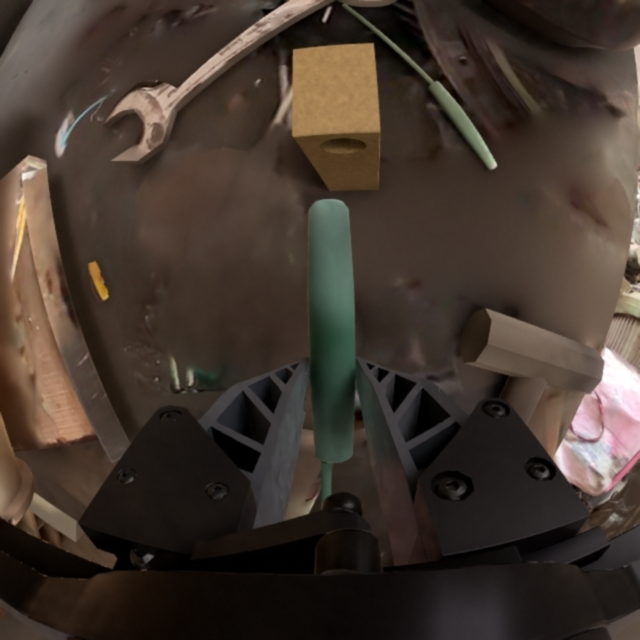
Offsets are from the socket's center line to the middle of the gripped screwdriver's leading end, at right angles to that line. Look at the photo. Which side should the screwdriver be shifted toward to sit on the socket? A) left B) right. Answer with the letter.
B
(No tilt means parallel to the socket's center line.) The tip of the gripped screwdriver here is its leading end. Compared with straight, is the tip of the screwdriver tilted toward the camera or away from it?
The tip is tilted 7.1° away from the camera.
